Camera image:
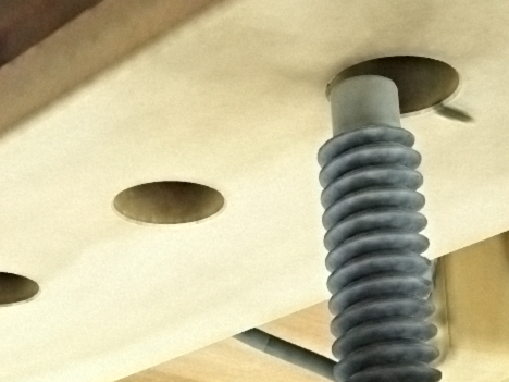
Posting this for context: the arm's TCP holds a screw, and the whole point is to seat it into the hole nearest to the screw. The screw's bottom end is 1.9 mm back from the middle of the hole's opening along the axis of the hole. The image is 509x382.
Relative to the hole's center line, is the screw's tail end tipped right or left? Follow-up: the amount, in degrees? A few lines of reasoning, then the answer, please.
Leading end at (363, 88)
30 mm back along its center line: (385, 350)
If it were straight, that would be at (377, 348)
The difference has a component of 7.4 px right
At about 9.78 px/mm, that's 7.4 / 9.78 = 0.8 mm
Its tail end leans asin(0.8 / 30) = 2° that way, so its leading end points left
Final answer: Right, 2 degrees
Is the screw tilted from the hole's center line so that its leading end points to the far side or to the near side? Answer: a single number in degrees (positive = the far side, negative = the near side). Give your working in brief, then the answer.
If it were straight, the screw would be seen about 63° from end-on
It's seen about 64° from end-on
Its tail end leans 64 - 63 = 1° to the far side, so its leading end points to the near side
Final answer: -1
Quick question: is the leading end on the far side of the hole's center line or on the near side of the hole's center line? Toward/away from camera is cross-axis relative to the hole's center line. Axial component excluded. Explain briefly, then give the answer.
Leading end at (363, 88), hole at (393, 88)
Gap along the axis ≈ 1.9 mm
Pushed straight in, it lands at (362, 72)
Its miss has a component of 18.5 px to the near side
Scale that way ≈ 4.25 px/mm
Offset = 18.5 / 4.25 = 4.4 mm
Final answer: Near side
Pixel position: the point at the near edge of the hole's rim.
(392, 56)
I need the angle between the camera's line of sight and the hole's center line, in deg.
63 degrees
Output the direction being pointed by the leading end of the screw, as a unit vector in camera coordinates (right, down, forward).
[-0.03, -0.95, 0.30]
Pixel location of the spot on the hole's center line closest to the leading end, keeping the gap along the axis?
(394, 103)
